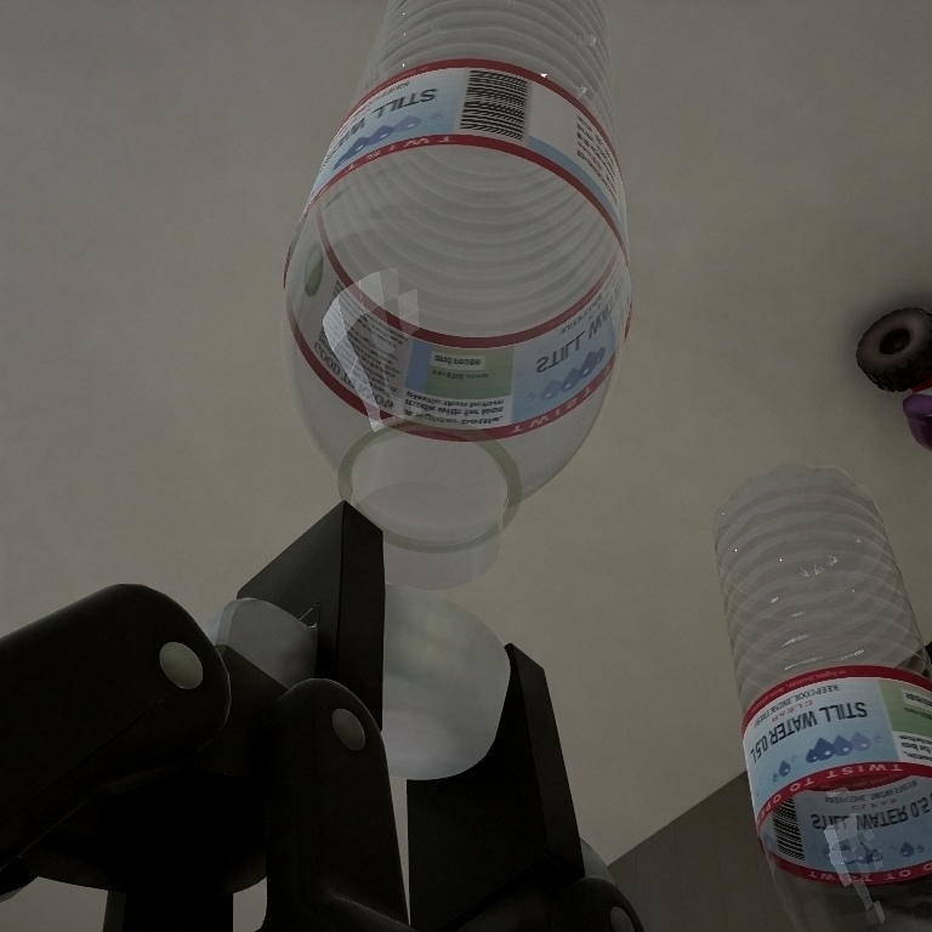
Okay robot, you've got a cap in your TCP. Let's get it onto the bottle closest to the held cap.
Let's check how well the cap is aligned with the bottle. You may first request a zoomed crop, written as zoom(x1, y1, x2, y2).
zoom(210, 440, 660, 890)
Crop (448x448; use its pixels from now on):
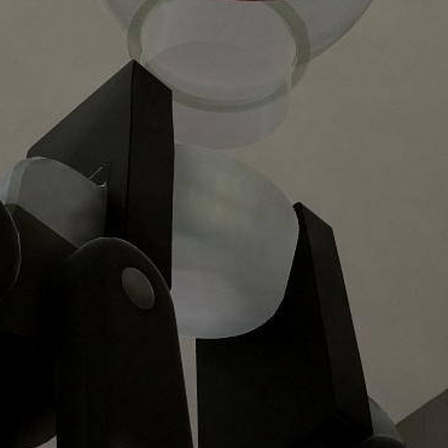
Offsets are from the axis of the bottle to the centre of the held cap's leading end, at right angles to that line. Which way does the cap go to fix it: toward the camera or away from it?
Toward the camera, 4.2 mm.
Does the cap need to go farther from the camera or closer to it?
Closer to the camera, by 4.2 mm.
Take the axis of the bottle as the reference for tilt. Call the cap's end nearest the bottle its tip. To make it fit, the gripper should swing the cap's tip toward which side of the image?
Left
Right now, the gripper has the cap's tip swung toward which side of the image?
Right
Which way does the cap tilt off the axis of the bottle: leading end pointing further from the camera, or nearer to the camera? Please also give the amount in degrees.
nearer, 2 degrees
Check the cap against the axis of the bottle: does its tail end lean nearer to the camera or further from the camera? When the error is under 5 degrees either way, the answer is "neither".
neither
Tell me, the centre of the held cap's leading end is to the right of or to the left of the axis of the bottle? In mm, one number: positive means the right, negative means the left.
-0.3
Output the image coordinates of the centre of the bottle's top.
[212, 98]
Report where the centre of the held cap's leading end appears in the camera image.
[195, 210]
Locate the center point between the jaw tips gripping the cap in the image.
[188, 183]
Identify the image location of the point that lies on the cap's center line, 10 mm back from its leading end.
[176, 273]
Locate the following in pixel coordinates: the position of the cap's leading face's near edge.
[203, 144]
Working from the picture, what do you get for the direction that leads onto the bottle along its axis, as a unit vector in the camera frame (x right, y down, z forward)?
[0.06, -0.67, 0.74]
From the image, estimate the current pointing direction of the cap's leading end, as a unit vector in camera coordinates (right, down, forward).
[0.19, -0.68, 0.71]
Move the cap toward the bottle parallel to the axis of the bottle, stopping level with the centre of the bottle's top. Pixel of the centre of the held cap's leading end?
[207, 117]
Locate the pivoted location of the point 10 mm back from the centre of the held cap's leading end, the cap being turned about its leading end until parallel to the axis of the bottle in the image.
[186, 273]
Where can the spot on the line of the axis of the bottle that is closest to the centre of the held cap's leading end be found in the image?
[200, 191]
